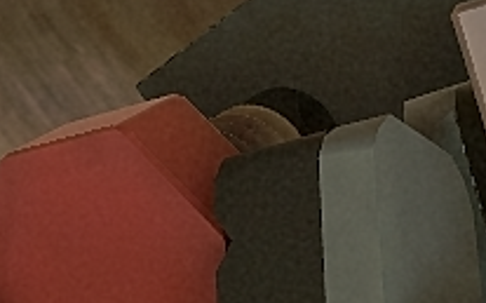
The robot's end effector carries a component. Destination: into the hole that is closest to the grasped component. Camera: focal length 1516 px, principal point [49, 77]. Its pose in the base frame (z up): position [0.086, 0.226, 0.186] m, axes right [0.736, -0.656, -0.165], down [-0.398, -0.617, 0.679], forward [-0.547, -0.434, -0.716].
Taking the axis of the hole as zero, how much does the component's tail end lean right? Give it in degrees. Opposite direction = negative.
-2

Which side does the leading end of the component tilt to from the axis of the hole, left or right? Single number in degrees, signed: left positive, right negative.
-2

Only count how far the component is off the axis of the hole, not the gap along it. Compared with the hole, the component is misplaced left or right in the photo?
Right

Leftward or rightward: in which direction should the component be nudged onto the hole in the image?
Leftward

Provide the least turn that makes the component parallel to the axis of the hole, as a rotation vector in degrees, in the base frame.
[1, 1, -1]

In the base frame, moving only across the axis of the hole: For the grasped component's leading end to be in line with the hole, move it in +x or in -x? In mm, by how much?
3.7 mm -x

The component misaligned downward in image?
No

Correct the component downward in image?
Yes

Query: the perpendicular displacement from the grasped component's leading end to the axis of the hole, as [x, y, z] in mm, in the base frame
[-3.7, -0.9, 0.6]

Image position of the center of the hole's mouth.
[286, 144]

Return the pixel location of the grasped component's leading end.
[258, 160]

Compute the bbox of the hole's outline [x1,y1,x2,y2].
[232, 87, 342, 199]

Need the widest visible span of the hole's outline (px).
118

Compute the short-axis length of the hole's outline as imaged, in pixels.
104

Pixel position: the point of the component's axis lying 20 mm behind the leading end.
[169, 219]

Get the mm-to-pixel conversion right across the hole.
8.5

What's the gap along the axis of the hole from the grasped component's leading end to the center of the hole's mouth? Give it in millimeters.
14.8 mm

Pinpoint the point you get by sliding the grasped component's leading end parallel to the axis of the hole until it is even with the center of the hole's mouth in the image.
[309, 122]

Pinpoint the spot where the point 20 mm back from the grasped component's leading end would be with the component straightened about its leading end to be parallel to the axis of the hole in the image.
[175, 220]
